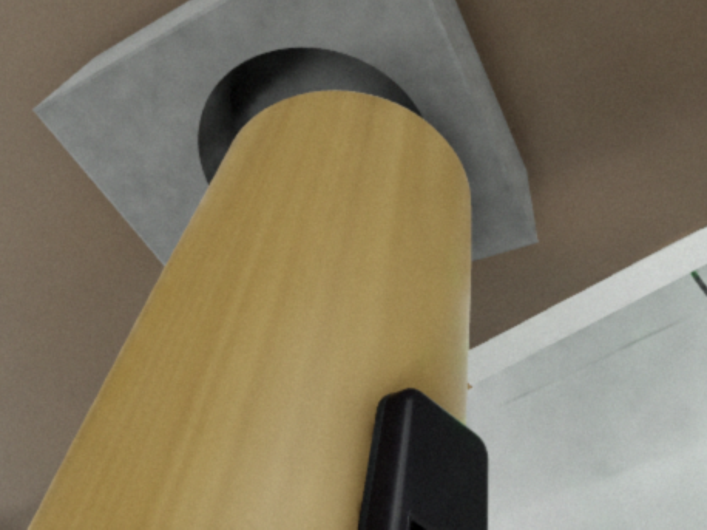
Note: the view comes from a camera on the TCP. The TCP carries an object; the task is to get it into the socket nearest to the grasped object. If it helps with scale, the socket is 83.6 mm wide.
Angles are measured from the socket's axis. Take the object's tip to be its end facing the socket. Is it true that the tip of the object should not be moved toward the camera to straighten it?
Yes
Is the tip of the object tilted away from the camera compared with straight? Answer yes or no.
no
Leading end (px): [344, 198]
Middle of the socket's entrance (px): [312, 165]
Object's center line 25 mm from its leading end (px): [331, 249]
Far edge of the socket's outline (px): [287, 251]
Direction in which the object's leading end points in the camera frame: [0.19, -0.65, 0.74]
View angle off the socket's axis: 33.3 deg
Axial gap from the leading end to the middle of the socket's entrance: 14.9 mm
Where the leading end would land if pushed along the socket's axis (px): [350, 174]
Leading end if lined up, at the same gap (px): [303, 188]
